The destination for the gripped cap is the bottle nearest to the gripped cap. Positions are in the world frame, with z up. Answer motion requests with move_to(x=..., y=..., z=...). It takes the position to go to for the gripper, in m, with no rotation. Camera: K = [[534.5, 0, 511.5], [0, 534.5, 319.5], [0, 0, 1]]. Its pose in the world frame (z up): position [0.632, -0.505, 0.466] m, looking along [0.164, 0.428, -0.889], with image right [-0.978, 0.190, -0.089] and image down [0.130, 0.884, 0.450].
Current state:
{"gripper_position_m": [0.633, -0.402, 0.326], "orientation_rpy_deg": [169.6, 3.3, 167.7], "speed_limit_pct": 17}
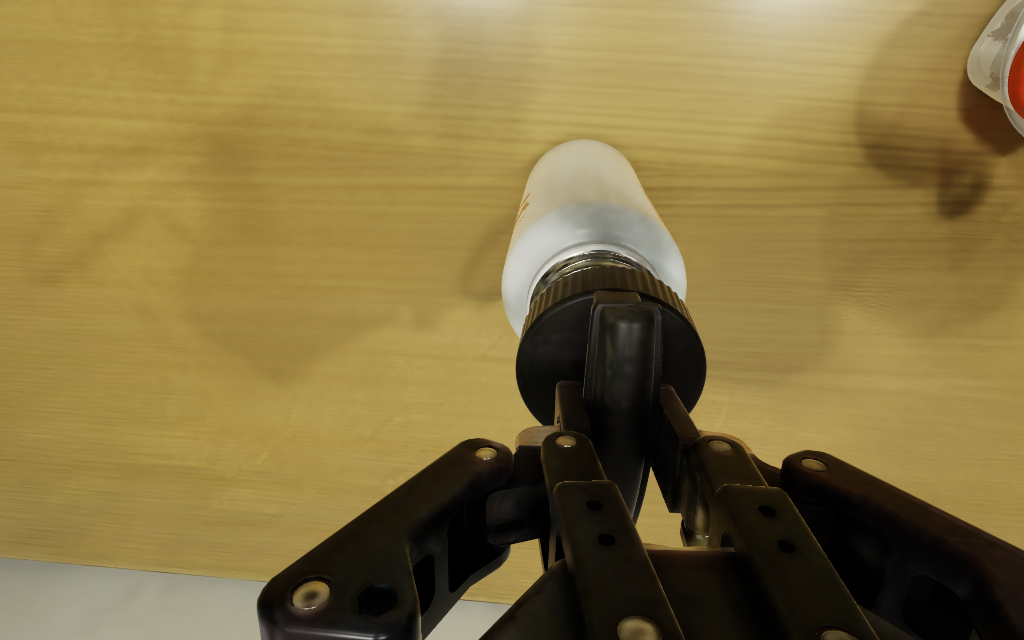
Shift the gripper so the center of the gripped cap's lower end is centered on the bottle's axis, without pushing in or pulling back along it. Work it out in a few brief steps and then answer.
Now at [0.633, -0.402, 0.326]
Move by [0.003, 0.003, 0.000]
x: 0.633 + 0.003 = 0.636
y: -0.402 + 0.003 = -0.399
z: 0.326 + 0.000 = 0.326
Answer: move_to(x=0.636, y=-0.399, z=0.326)
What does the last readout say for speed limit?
17%
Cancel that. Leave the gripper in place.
move_to(x=0.633, y=-0.402, z=0.326)
